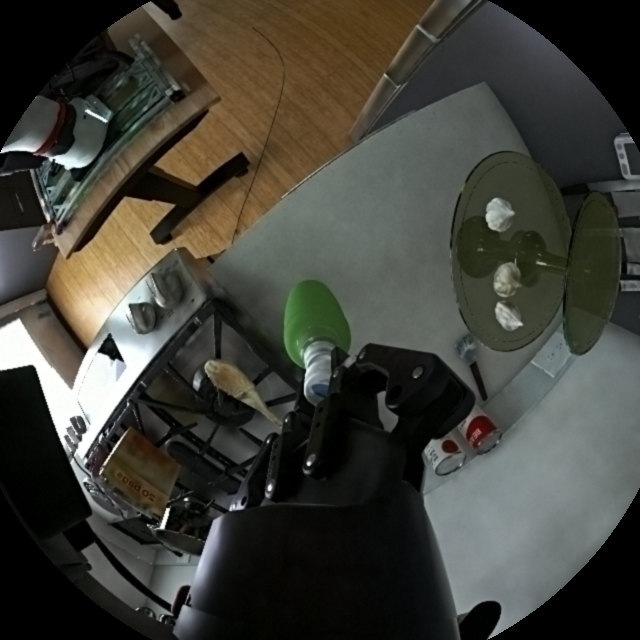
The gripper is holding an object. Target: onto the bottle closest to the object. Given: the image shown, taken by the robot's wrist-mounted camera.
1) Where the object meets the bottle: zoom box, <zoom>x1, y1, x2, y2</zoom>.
<zoom>260, 320, 360, 420</zoom>
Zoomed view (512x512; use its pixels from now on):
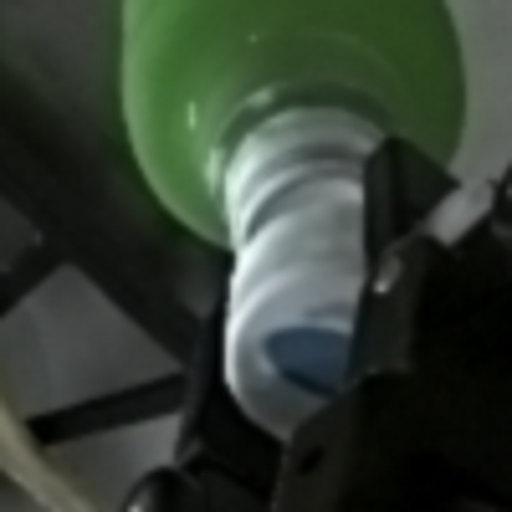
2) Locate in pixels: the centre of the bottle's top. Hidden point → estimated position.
[325, 247]
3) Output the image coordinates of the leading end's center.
[341, 296]
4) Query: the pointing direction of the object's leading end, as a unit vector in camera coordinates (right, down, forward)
[0.02, -0.32, 0.95]
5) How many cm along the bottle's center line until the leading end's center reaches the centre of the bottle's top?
1.79 cm
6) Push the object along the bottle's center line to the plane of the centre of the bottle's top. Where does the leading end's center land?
[326, 233]
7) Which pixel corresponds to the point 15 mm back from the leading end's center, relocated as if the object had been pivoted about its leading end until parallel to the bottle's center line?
[355, 359]
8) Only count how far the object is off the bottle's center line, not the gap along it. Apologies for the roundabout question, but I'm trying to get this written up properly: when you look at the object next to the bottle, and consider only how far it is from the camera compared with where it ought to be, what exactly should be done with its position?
Move it farther from the camera
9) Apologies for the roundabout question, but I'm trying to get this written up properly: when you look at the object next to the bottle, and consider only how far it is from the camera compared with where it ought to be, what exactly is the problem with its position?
It's too close to the camera
